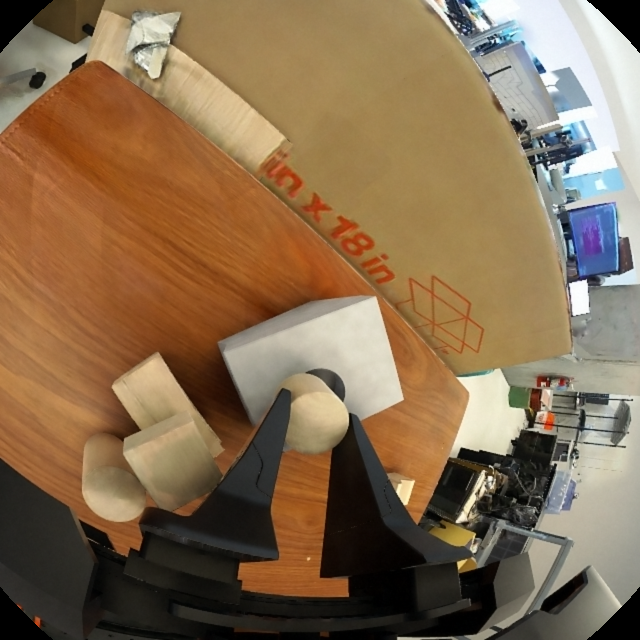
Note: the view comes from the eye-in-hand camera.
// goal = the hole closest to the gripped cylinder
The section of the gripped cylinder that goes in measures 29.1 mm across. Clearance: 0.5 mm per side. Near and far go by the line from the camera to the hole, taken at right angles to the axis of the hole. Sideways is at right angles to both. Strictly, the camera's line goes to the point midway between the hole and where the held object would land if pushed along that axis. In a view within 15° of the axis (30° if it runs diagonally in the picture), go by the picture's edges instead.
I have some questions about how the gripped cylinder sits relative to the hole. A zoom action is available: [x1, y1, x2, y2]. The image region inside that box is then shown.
[200, 290, 390, 480]
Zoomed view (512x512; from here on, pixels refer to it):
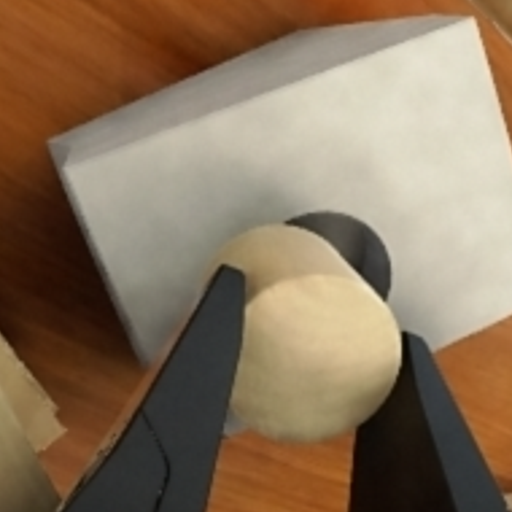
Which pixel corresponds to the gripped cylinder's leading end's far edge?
(310, 355)
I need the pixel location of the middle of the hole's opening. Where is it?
(320, 282)
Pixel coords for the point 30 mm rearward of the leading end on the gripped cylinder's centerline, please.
(314, 363)
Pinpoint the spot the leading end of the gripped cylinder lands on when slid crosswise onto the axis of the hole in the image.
(330, 297)
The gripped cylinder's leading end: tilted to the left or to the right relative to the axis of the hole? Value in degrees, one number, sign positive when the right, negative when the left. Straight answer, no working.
-2
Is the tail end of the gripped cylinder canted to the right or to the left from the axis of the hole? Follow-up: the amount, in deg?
right, 2°
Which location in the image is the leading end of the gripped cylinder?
(274, 297)
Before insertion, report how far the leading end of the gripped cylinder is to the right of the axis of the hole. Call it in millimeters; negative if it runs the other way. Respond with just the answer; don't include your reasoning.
-9.1
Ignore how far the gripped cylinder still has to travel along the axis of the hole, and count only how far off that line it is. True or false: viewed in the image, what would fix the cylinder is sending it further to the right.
True
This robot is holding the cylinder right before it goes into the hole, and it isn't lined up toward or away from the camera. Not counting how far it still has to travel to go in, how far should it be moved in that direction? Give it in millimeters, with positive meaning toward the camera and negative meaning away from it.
-5.7 mm
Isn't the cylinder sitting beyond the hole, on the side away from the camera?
No
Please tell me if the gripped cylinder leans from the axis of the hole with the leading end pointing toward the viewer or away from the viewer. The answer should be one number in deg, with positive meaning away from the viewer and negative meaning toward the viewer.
1
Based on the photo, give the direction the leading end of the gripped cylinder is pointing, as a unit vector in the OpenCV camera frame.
[-0.26, -0.07, 0.96]
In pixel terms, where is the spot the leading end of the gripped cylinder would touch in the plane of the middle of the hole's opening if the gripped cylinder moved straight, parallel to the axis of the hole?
(267, 283)
